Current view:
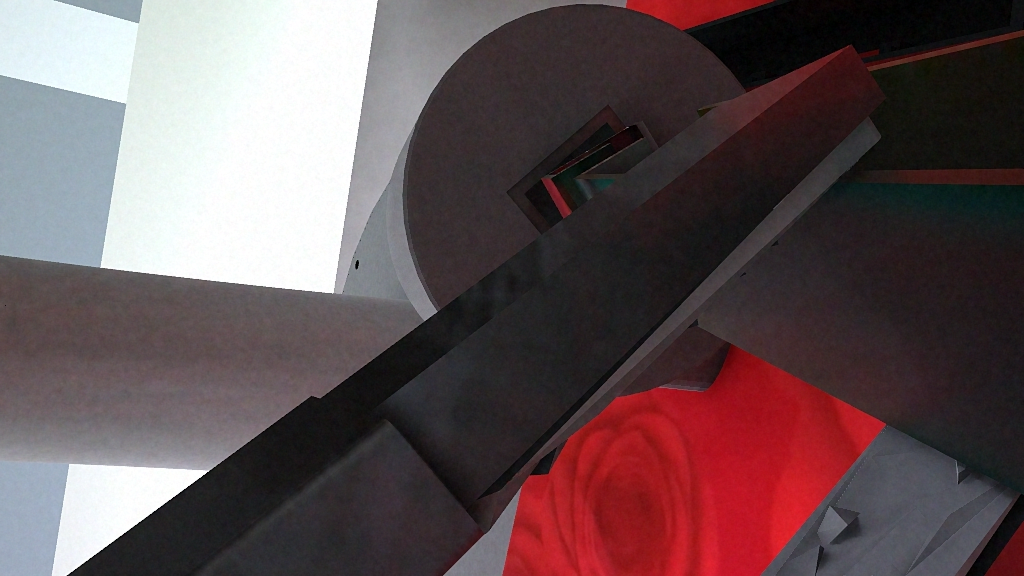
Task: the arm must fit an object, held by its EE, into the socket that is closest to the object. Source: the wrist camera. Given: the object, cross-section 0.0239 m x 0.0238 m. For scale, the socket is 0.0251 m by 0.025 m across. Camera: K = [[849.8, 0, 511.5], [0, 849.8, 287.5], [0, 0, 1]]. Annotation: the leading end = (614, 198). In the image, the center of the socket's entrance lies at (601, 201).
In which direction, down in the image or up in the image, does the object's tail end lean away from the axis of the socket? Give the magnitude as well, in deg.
5° down

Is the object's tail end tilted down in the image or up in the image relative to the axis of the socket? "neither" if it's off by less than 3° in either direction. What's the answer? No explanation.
Down

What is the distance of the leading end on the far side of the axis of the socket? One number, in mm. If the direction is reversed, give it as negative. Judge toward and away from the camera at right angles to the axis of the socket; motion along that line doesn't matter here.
2

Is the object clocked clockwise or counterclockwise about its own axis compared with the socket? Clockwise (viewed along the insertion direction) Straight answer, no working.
Clockwise

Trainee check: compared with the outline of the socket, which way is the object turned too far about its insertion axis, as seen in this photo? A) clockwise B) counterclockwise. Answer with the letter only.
A

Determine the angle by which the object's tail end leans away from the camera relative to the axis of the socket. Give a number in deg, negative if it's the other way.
-7

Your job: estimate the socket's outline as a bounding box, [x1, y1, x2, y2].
[523, 122, 675, 280]

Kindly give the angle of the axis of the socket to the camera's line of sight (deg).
19

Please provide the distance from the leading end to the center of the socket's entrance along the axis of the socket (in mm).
4

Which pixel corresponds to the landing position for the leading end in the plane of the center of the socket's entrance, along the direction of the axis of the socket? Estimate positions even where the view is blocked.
(608, 200)

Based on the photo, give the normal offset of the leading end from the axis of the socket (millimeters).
2
